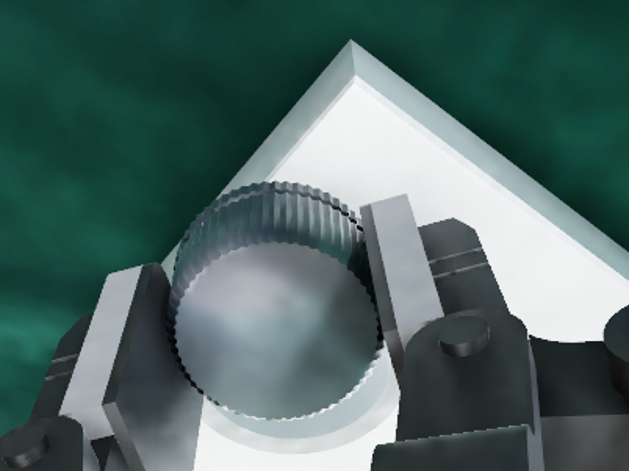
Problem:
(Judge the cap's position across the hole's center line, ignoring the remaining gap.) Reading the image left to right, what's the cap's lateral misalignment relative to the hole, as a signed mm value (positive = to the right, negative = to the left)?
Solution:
-2 mm
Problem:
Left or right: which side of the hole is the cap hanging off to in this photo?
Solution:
left
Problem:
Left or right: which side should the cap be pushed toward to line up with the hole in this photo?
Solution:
right
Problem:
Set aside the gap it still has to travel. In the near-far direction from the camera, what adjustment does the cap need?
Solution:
Move it farther from the camera.
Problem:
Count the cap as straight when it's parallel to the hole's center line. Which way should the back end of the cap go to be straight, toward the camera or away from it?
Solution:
Away from the camera, by 6.8°.
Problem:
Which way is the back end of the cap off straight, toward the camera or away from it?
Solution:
Toward the camera, by 6.8°.
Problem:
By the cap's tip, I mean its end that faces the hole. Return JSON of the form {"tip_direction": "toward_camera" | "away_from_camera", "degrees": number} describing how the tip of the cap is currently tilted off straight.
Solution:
{"tip_direction": "away_from_camera", "degrees": 6.8}
